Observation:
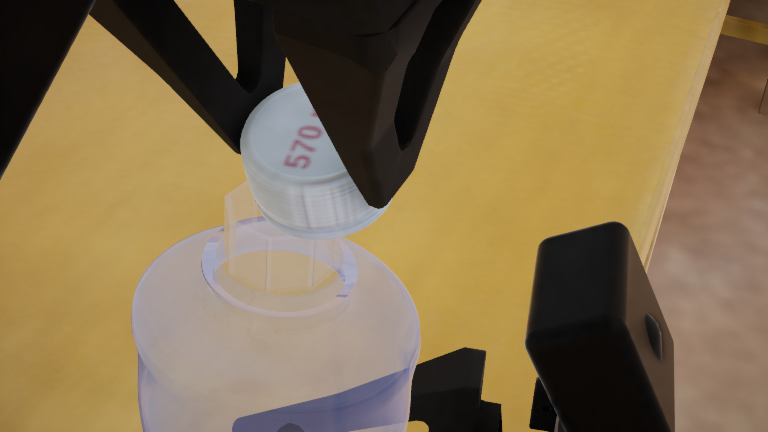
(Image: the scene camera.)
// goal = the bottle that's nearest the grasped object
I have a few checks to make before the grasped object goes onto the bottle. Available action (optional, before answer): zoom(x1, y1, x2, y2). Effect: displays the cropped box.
zoom(160, 90, 480, 410)
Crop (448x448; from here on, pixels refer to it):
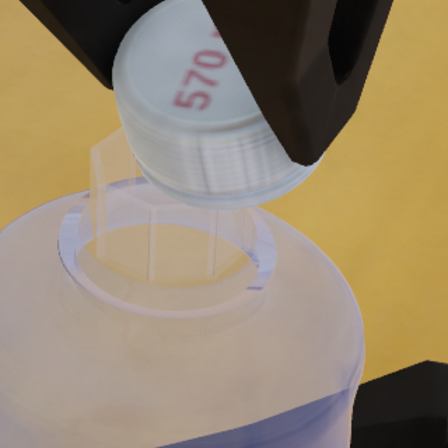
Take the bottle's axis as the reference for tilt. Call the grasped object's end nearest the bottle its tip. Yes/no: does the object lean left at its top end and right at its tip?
yes
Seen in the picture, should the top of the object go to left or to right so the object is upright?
right
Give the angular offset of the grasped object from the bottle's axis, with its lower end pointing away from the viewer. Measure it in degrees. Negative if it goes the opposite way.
+15
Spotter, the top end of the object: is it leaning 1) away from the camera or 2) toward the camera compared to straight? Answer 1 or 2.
2
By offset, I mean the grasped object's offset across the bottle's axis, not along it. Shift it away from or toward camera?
Away
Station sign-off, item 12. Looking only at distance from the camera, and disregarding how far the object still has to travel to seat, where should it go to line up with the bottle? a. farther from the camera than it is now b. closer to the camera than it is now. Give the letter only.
a
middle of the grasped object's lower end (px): (232, 134)
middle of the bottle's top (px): (172, 161)
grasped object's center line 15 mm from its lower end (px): (220, 70)
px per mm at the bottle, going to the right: 6.1
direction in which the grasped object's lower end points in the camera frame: [0.09, 0.64, 0.77]
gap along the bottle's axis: 7.4 mm
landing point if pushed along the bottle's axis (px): (229, 172)
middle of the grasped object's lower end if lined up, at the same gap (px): (174, 124)
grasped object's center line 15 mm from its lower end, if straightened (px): (237, 54)
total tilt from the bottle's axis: 18°
